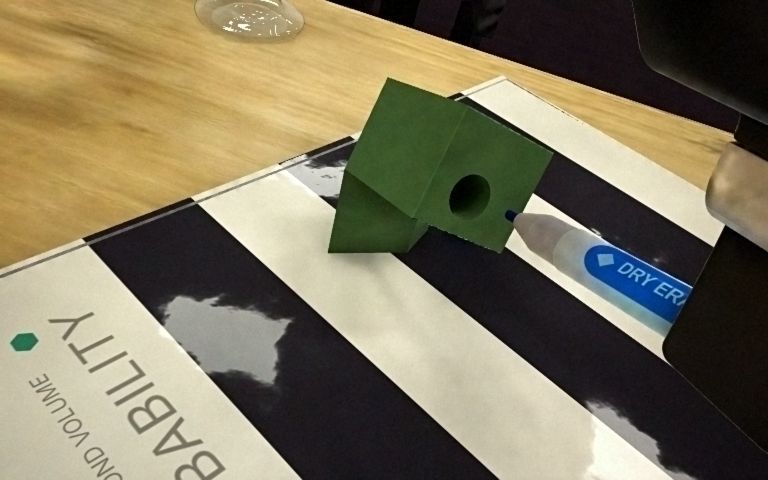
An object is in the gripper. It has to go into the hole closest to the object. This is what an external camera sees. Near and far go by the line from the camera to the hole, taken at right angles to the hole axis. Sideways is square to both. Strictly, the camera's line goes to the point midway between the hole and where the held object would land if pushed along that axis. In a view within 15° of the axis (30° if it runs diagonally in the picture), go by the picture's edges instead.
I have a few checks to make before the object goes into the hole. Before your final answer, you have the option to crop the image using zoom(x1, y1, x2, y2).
zoom(400, 100, 660, 360)
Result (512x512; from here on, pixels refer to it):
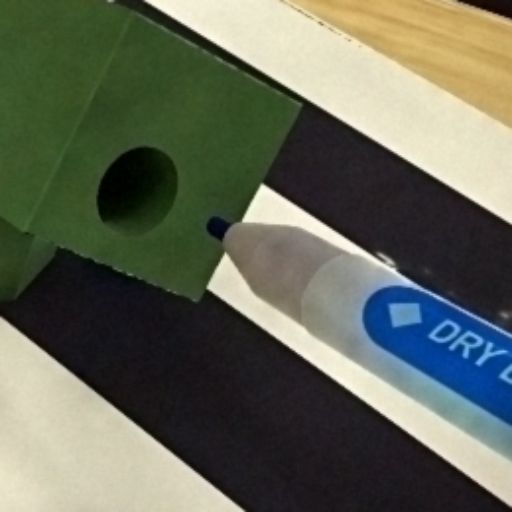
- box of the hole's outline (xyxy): [96, 146, 178, 236]

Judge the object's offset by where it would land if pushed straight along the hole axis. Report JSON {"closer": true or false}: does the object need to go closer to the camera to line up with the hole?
{"closer": true}

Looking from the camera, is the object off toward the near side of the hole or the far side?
Far side
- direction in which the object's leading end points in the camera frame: [-0.42, -0.37, 0.83]
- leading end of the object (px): (211, 223)
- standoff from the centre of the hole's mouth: 4.1 mm
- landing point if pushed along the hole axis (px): (191, 212)
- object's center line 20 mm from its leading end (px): (325, 289)
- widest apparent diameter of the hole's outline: 95 px
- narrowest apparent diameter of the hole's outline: 75 px
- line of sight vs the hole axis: 37 deg
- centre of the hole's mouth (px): (138, 192)
